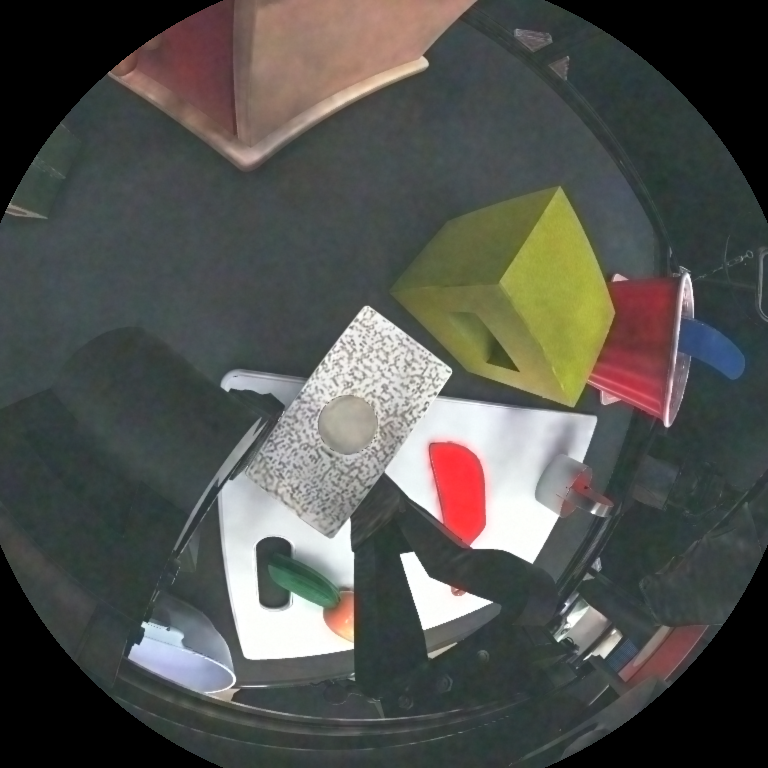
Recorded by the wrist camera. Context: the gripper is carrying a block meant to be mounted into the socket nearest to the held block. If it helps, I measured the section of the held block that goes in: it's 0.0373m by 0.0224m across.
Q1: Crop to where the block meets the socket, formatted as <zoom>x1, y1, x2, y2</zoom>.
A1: <zoom>190, 180, 630, 620</zoom>
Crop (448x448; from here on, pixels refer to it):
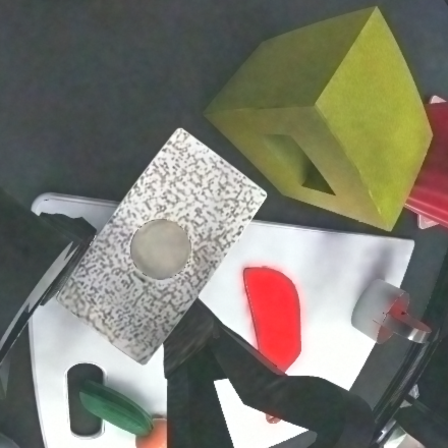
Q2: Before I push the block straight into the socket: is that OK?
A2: Not yet. Tilt the block's back end 2.1° left and 4.3° away from the camera, pivoting on its leading end. Roll it 19.2° clockwise, as seen from its back end. Shift the block 25.2 mm right and 16.9 mm away from the camera. Then slide it straight in.
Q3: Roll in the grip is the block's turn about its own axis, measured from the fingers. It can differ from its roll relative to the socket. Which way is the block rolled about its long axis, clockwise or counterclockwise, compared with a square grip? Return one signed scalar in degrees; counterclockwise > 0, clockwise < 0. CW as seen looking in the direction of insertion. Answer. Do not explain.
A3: 10.3
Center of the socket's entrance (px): (297, 164)
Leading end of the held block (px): (216, 165)
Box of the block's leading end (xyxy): [171, 125, 269, 197]
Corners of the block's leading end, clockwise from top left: (179, 125), (269, 193), (245, 197), (171, 142)
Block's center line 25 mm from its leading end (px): (176, 223)
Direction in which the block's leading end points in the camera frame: [0.56, -0.82, 0.13]
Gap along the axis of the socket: 24.6 mm
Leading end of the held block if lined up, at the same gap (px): (265, 211)
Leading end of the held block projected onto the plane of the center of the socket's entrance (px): (254, 114)
